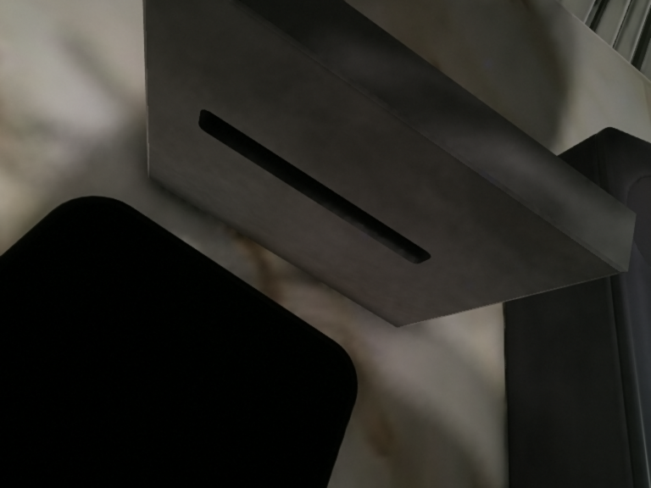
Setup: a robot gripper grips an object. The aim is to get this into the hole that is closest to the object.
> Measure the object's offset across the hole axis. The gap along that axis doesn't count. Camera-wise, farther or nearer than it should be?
Nearer
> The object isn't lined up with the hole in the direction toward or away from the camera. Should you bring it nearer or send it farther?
Farther
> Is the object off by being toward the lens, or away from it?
Toward the lens, 7.6 mm.
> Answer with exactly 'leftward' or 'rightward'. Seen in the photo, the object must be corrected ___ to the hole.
rightward
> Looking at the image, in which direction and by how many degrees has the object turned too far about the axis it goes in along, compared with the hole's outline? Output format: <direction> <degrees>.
clockwise 4
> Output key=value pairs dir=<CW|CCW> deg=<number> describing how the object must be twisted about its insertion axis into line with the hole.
dir=CCW deg=4
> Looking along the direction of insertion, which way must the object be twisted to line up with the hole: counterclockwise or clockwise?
counterclockwise
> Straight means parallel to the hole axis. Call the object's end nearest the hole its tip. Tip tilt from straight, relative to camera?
13° away from the camera.
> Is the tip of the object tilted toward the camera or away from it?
away
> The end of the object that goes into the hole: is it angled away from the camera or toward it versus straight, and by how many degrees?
Away from the camera, 13°
